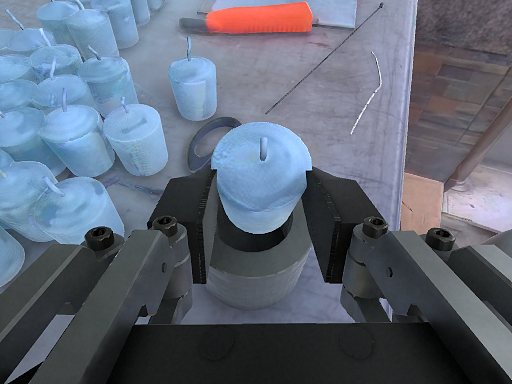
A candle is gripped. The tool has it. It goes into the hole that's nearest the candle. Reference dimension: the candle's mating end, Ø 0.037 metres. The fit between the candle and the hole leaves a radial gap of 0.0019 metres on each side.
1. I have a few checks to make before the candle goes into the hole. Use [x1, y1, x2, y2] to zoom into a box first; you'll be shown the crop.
[130, 10, 380, 260]
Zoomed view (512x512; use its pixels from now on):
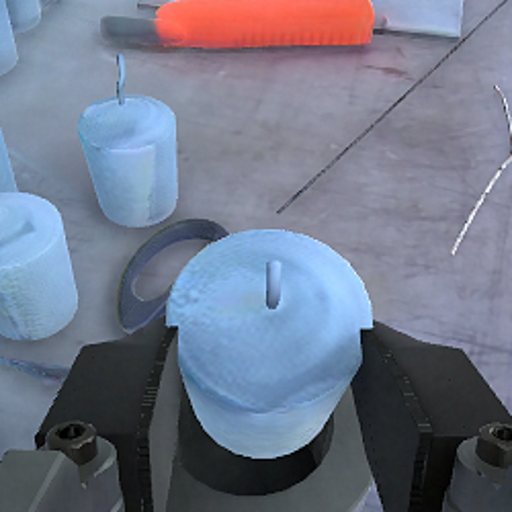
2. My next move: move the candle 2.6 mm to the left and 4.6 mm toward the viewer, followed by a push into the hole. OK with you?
No. Swing the candle's top 11.8° away from the viewer, pivoting on its bottom. Then make that move, and slide it straight in.
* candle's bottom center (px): [262, 393]
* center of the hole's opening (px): [249, 417]
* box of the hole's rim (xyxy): [164, 350, 334, 496]
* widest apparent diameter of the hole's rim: 170 px
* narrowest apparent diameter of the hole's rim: 146 px
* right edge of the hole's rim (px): [334, 422]
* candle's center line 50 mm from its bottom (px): [272, 285]
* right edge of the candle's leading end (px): [330, 397]
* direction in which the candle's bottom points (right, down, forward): [-0.03, 0.39, 0.92]
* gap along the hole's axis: 4.1 mm
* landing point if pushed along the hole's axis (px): [261, 402]
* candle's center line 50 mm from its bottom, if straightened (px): [272, 238]
